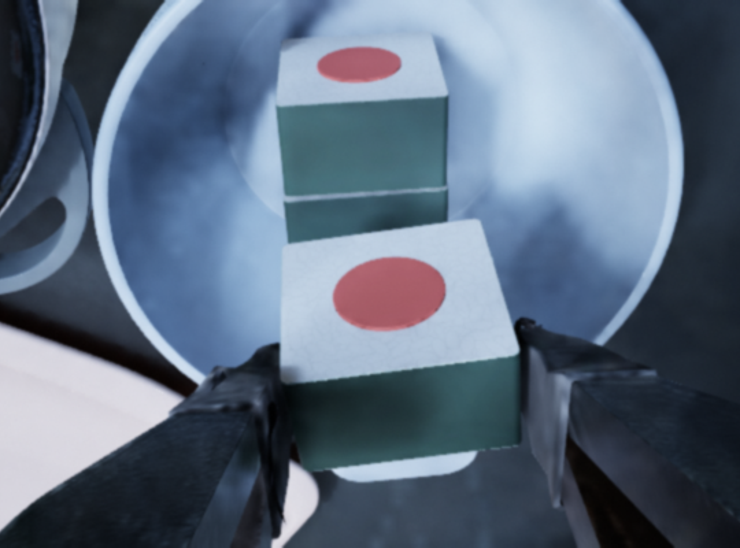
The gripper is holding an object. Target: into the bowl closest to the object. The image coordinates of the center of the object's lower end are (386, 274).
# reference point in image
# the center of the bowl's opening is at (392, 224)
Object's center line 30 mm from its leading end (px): (401, 390)
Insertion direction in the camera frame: [-0.06, -0.57, 0.82]
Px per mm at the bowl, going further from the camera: 4.2
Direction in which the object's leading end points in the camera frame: [-0.05, -0.61, 0.79]
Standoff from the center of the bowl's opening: 17.9 mm
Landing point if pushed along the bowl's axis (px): (378, 224)
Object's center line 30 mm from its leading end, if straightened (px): (404, 383)
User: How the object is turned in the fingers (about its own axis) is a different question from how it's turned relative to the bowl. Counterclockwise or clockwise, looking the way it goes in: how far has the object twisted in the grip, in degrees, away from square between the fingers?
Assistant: counterclockwise, 5 degrees
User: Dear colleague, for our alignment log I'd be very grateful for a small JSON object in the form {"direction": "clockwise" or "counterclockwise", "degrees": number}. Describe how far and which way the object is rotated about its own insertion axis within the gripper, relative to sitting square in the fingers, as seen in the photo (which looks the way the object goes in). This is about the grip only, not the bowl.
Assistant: {"direction": "counterclockwise", "degrees": 5}
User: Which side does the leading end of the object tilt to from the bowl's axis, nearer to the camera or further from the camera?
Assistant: Nearer
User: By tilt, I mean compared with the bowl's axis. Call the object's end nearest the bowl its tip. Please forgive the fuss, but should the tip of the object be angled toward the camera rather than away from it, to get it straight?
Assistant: No
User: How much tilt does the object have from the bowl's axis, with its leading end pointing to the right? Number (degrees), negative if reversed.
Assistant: 1
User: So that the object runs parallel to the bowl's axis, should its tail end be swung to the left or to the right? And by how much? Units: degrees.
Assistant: Right, 1°
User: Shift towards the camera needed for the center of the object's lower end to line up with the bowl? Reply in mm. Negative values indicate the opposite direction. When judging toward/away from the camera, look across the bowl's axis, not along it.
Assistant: -0.6
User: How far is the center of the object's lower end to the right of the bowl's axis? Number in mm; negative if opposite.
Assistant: -2.9
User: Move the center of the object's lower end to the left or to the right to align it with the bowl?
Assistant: Right
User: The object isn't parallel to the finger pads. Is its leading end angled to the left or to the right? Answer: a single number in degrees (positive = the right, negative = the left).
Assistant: -1
